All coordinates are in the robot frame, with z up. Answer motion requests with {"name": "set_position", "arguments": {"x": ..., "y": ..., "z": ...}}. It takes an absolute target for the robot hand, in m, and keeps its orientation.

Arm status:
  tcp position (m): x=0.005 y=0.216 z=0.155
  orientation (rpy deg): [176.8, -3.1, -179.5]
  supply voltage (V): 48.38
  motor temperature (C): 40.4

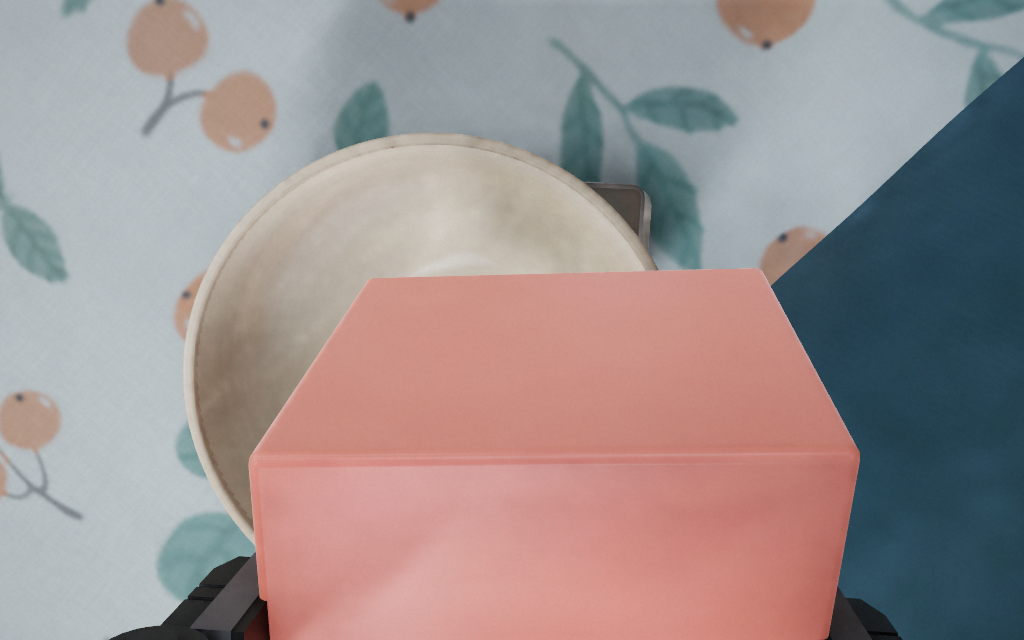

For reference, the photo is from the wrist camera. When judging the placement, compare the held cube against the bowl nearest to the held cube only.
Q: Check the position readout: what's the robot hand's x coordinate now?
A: 0.005 m
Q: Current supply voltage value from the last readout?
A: 48.38 V
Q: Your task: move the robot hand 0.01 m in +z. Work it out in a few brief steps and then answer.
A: Now at x=0.005 y=0.216 z=0.155
Move by x=0.000 y=0.000 z=0.010
x: 0.005 + 0.000 = 0.005
y: 0.216 + 0.000 = 0.216
z: 0.155 + 0.010 = 0.165
So: {"name": "set_position", "arguments": {"x": 0.005, "y": 0.216, "z": 0.165}}
